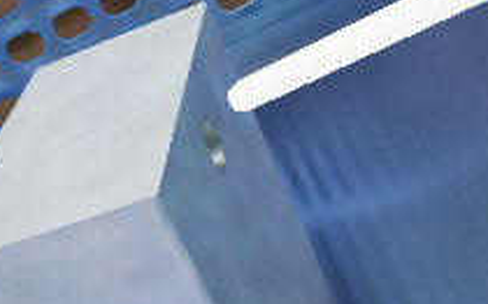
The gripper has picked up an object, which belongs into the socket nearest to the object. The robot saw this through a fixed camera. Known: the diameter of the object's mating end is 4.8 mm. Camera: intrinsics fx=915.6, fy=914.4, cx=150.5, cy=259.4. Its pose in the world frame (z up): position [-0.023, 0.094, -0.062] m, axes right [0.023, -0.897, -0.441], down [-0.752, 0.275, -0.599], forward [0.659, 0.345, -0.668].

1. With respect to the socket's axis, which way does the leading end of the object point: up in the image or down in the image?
down
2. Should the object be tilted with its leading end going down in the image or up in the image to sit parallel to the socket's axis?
up
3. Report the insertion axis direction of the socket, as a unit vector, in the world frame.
[0.00, 1.00, 0.00]
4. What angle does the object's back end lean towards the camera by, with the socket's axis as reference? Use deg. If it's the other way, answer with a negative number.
3
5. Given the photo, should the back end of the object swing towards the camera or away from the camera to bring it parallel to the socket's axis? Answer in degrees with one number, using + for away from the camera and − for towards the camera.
3
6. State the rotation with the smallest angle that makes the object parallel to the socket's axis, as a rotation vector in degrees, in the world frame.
[6, 0, -1]
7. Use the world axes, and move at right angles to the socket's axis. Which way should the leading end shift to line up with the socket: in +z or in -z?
-z
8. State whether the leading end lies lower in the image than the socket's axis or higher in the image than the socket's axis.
higher
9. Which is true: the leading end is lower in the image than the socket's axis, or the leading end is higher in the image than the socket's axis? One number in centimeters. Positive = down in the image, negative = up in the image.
-0.6
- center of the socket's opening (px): (214,146)
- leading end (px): (232,101)
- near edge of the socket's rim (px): (208,148)
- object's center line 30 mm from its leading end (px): (419,10)
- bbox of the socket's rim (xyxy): [203, 121, 224, 171]
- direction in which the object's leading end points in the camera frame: [-0.84, 0.36, 0.40]
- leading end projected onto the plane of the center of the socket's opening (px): (202,112)
